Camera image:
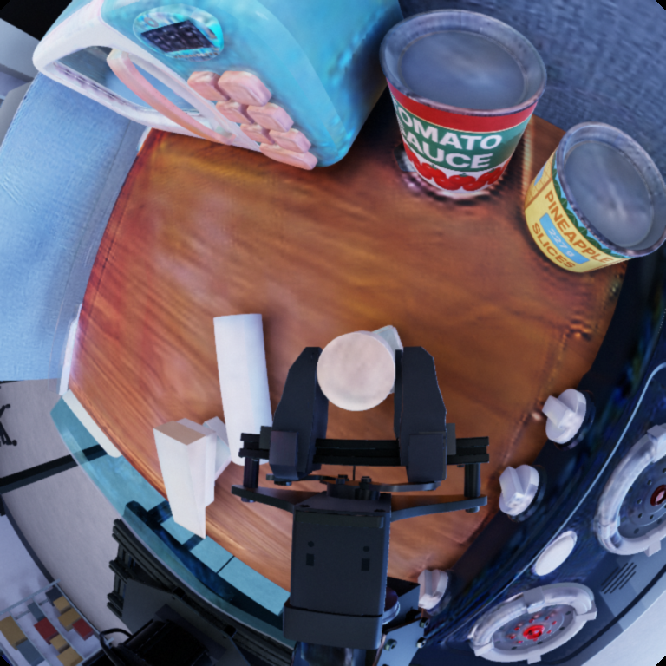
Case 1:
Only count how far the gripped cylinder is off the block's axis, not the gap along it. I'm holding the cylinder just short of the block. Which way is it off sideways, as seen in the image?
Left.
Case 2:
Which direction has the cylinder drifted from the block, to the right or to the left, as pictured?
It has drifted to the left.
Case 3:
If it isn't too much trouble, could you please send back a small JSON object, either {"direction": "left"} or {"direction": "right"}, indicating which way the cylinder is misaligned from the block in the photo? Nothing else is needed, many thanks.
{"direction": "left"}
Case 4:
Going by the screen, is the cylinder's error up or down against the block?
The error is up on the screen.
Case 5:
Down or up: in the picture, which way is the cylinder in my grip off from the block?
up
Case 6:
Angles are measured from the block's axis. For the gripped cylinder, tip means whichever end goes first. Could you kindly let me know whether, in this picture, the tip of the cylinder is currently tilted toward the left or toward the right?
The tip is tilted toward the left.
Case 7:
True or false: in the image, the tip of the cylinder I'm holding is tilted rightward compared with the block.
False
